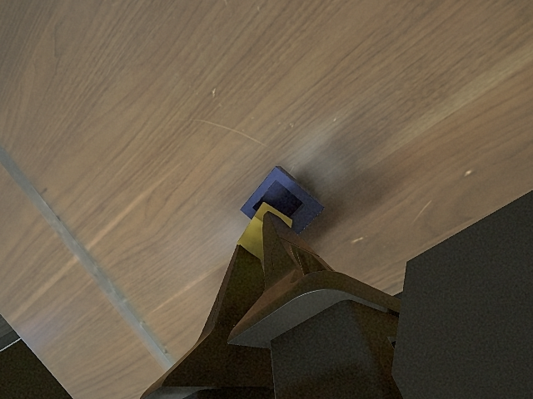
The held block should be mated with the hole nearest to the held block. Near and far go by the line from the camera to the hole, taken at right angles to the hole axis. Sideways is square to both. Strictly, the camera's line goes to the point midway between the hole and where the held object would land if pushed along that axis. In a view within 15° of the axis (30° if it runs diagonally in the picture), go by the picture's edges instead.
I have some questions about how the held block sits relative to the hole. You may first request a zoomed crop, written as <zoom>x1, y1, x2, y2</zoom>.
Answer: <zoom>210, 170, 330, 290</zoom>
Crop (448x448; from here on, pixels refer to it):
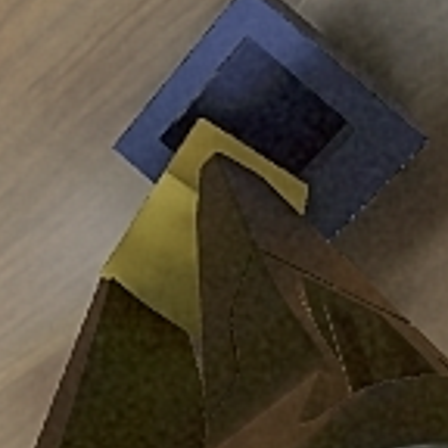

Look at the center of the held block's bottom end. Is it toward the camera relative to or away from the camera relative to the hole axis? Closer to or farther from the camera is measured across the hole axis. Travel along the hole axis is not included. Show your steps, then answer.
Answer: Leading end at (223, 196), hole at (255, 134)
Gap along the axis ≈ 3.0 mm
Pushed straight in, it lands at (225, 191)
Its miss has a component of 64.3 px away from the camera
Scale that way ≈ 4.78 px/mm
Offset = 64.3 / 4.78 = 13.5 mm
So: away

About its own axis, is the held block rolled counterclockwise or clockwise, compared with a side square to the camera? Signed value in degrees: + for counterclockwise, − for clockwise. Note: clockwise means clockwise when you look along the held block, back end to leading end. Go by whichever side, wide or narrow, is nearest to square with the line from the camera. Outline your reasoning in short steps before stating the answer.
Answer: Across its leading end, its midline runs from (171, 162) to (275, 230)
Square to the camera, that would run from (167, 170) to (280, 222)
So it's rolled about 10° clockwise
So: -10

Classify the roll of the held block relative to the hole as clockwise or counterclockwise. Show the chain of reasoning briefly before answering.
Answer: Across its leading end, its midline runs from (171, 162) to (275, 230)
Matched to the hole, that would run from (175, 157) to (271, 235)
So it's rolled about 7° counterclockwise
So: counterclockwise

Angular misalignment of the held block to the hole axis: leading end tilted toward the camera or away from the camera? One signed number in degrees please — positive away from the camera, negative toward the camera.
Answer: -10

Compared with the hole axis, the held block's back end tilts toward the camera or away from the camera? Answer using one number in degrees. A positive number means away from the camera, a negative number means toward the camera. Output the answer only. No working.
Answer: 10

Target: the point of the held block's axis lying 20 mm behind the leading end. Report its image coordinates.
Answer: (198, 251)

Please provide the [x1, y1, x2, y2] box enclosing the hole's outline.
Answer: [158, 34, 357, 230]

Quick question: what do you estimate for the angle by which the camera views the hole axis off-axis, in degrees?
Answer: 15°

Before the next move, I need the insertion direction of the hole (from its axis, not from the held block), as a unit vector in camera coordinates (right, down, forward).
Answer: [0.18, -0.19, 0.97]

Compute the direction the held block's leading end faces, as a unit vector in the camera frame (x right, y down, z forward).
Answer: [0.23, -0.35, 0.91]
